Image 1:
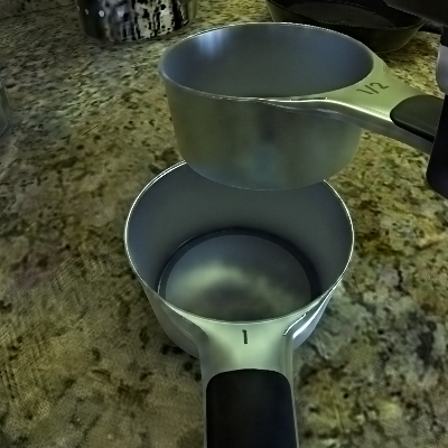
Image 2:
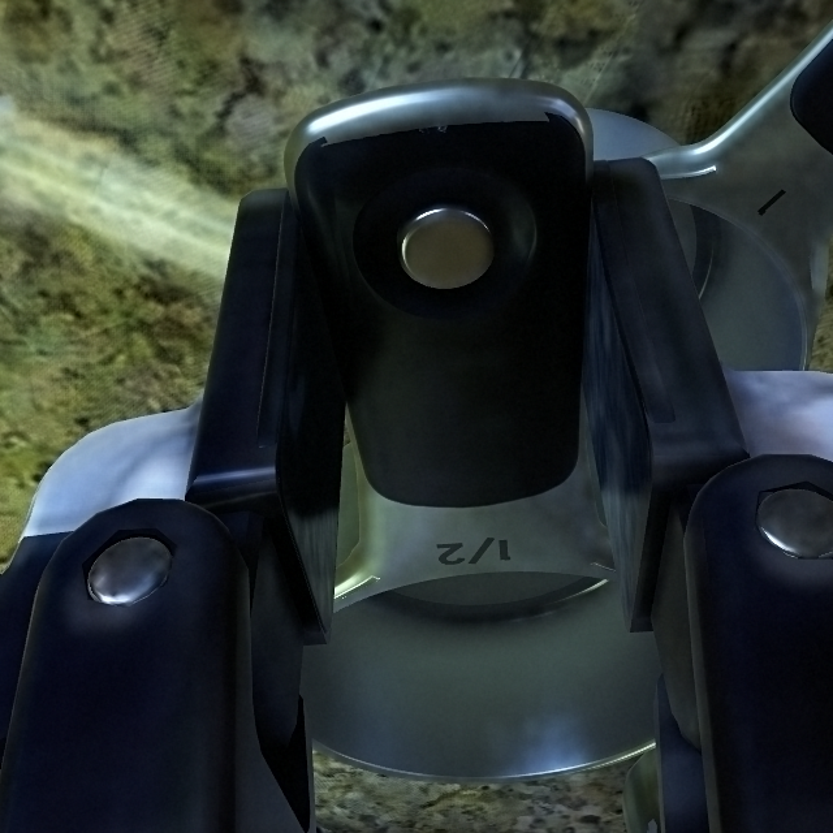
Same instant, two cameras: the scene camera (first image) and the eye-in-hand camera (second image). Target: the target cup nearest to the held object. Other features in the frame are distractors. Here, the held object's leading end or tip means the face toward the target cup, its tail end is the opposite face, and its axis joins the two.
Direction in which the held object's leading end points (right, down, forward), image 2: [-0.02, -0.73, 0.68]
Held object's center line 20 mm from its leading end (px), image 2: [489, 616]
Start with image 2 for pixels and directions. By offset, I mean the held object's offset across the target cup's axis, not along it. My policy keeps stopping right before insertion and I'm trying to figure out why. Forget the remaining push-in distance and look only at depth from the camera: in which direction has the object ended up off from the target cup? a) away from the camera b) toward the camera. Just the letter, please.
a
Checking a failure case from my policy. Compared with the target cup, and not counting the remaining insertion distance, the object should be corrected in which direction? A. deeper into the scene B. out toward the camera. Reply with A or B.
B
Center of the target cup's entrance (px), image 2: [582, 390]
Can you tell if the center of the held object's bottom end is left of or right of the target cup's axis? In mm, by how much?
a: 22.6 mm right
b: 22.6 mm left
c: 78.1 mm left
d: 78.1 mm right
b
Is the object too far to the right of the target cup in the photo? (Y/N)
N
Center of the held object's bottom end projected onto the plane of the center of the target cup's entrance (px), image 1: [264, 183]
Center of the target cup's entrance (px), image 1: [239, 222]
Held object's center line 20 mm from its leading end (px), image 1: [267, 90]
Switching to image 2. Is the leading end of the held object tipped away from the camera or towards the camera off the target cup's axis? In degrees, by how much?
6.3 degrees towards
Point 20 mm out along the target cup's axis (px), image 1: [240, 182]
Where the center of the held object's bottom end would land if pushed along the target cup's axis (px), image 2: [473, 437]
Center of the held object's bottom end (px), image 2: [481, 520]
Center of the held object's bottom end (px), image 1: [268, 138]
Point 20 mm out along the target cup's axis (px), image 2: [599, 461]
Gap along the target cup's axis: 22.9 mm
